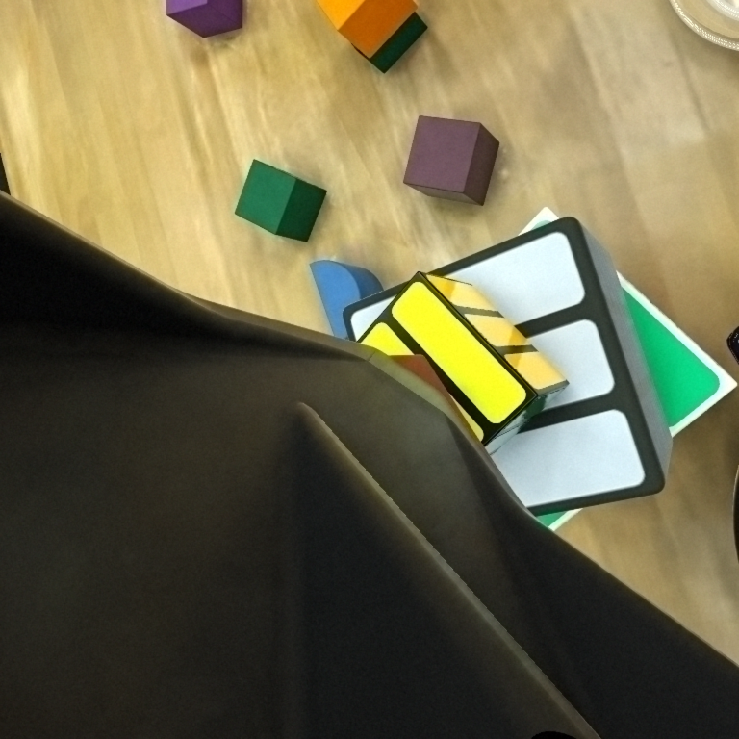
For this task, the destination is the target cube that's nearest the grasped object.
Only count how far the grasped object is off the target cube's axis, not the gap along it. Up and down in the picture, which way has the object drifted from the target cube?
Down

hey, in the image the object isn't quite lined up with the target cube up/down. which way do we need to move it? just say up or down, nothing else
up

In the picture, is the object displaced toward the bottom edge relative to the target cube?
Yes

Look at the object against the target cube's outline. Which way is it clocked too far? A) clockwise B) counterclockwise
A

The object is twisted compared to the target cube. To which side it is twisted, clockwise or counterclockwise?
Clockwise
